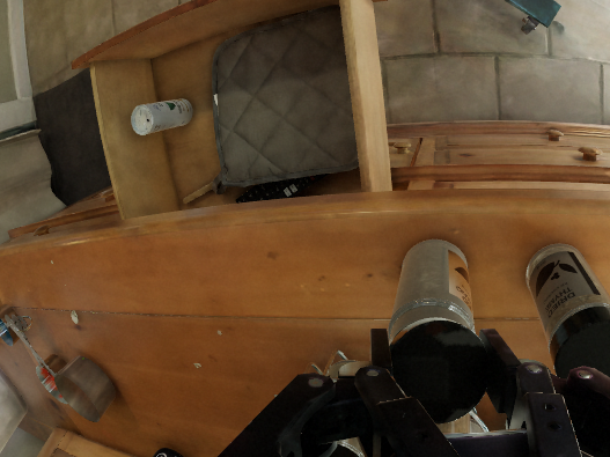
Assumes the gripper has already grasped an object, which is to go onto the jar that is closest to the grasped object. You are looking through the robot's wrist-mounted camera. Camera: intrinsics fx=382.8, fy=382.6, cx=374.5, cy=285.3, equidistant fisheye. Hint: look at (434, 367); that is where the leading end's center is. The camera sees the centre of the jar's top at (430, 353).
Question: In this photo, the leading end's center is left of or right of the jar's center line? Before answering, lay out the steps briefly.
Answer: Leading end at (434, 367), jar at (430, 353)
Gap along the axis ≈ 12.4 mm
Pushed straight on, it lands at (435, 349)
Its miss has a component of 4.8 px right
Scale that way ≈ 2.15 px/mm
Offset = 4.8 / 2.15 = 2.2 mm
Final answer: Right
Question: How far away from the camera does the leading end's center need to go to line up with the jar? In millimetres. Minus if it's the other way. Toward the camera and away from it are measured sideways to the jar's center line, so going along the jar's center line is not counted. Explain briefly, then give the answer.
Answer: Leading end at (434, 367), jar at (430, 353)
Gap along the axis ≈ 12.4 mm
Pushed straight on, it lands at (435, 349)
Its miss has a component of 4.3 px toward the camera
Scale that way ≈ 1.65 px/mm
Offset = 4.3 / 1.65 = 2.6 mm
Final answer: 2.6
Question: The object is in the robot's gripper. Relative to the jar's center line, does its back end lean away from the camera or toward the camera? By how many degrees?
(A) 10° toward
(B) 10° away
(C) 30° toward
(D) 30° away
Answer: C
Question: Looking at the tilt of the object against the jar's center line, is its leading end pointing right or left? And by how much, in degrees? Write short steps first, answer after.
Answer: Leading end at (434, 367)
10 mm back along its center line: (438, 372)
If it were straight, that would be at (433, 383)
The difference has a component of 4.5 px right
At about 2.41 px/mm, that's 4.5 / 2.41 = 1.9 mm
Its back end leans asin(1.9 / 10) = 11° that way, so its leading end points left
Final answer: 11° left
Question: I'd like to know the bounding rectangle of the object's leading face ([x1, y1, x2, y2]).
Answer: [383, 317, 482, 415]
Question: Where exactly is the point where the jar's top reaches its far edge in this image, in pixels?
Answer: (428, 384)
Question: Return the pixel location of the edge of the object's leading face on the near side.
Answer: (431, 317)
